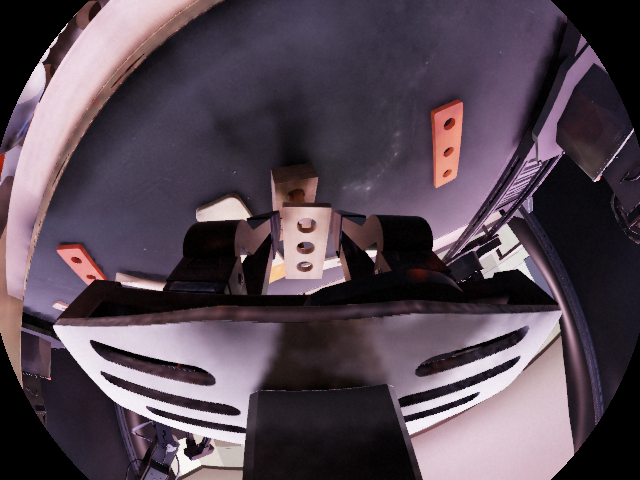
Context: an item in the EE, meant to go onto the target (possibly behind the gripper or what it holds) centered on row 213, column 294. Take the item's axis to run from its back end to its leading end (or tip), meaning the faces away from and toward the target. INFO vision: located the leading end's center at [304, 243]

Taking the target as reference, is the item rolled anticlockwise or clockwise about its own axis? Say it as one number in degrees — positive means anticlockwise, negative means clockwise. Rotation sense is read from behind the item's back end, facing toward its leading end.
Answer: -1
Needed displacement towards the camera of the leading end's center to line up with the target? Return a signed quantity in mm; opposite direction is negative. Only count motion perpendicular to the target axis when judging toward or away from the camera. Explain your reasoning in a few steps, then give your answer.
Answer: Leading end at [304, 243], target at [294, 213]
Gap along the axis ≈ 26.5 mm
Pushed straight on, it lands at [294, 213]
Its miss has a component of 0.4 px further from the camera
Scale that way ≈ 0.77 px/mm
Offset = 0.4 / 0.77 = 0.5 mm
So: +0.5
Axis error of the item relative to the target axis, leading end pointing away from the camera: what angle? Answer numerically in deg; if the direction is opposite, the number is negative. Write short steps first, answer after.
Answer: Leading end at [304, 243]
10 mm back along its center line: [305, 254]
If it were straight, that would be at [308, 256]
The difference has a component of 1.9 px nearer to the camera
At about 0.63 px/mm, that's 1.9 / 0.63 = 3.0 mm
Its back end leans asin(3.0 / 10) = 17° that way, so its leading end points further from the camera
So: +17
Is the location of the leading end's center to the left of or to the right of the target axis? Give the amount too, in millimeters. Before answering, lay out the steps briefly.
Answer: Leading end at [304, 243], target at [294, 213]
Gap along the axis ≈ 26.5 mm
Pushed straight on, it lands at [294, 213]
Its miss has a component of 0.0 px to the right
Scale that way ≈ 1.33 px/mm
Offset = 0.0 / 1.33 = 0.0 mm
So: 0.0 mm
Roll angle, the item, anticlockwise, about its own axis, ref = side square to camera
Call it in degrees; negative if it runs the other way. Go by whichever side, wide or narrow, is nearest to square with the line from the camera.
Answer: -4
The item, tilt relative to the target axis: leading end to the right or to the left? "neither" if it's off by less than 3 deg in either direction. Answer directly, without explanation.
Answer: right
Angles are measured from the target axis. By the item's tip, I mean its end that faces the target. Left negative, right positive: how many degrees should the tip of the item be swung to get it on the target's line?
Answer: -11°
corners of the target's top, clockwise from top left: [273, 183], [319, 176], [309, 234], [277, 241]
